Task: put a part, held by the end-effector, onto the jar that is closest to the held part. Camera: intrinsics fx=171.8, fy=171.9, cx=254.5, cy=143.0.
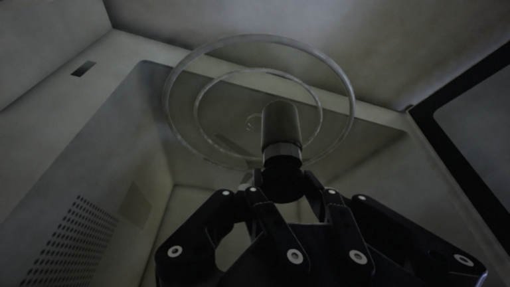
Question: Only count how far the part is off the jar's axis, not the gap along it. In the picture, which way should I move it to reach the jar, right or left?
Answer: right

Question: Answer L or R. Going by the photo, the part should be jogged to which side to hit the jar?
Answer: R

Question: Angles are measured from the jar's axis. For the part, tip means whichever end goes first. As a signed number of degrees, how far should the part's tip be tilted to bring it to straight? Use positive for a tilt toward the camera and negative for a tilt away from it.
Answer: +11°

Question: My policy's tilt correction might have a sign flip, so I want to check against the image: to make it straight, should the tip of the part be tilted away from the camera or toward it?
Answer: The tip should be tilted toward the camera.

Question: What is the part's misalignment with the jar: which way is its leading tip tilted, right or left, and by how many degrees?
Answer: Left, 3 degrees

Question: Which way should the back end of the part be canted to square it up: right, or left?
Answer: It should be canted left.

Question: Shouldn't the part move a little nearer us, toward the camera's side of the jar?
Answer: Yes

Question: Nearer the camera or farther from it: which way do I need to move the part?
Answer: Nearer the camera.

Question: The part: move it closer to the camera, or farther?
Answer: Closer
